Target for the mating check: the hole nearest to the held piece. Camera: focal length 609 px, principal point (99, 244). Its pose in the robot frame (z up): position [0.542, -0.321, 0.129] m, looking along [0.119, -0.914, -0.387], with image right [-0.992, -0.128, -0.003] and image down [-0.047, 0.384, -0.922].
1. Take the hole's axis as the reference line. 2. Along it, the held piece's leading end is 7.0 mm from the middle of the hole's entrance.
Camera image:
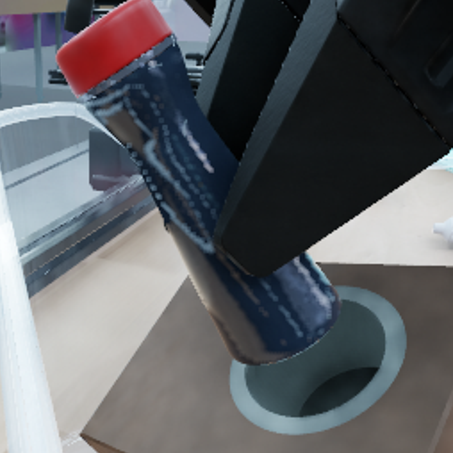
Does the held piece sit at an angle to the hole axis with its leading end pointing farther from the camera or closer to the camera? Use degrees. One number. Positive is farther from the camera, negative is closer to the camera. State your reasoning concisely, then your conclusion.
If it were straight, the held piece would be seen about 49° from end-on
It's seen about 61° from end-on
Its rear end leans 61 - 49 = 12° farther from the camera, so its leading end points closer to the camera
Answer: -12

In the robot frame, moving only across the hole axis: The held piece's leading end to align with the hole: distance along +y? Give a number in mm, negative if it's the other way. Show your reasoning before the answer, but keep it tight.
Move right ≈ 1.0 mm, along [-0.79, -0.17, 0.59]
Move farther from the camera ≈ -2.2 mm, along [0.25, -0.97, 0.06]
y: 1.0 × -0.17 + -2.2 × -0.97 = 2.0 mm
Answer: 2.0

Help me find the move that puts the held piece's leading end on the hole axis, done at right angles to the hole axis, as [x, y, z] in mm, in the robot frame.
[-1.3, 1.9, 0.5]

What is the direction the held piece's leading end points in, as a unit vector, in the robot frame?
[-0.55, 0.02, -0.83]

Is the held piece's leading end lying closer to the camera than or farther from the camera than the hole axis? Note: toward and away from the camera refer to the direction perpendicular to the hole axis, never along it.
farther

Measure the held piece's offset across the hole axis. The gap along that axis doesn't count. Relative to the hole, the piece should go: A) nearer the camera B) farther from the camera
A

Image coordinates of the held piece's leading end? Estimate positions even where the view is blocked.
(284, 326)

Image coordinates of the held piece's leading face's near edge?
(304, 353)

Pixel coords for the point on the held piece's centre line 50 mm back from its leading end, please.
(140, 93)

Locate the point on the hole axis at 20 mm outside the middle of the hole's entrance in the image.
(259, 282)

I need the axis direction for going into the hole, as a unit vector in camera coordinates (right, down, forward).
[0.59, 0.69, 0.42]

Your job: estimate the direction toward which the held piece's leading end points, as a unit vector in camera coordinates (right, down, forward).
[0.55, 0.80, 0.24]

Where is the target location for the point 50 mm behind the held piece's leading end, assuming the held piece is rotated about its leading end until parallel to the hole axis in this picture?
(131, 115)

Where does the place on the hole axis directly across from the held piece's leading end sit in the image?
(293, 330)

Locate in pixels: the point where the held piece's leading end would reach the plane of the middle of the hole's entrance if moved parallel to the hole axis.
(301, 350)
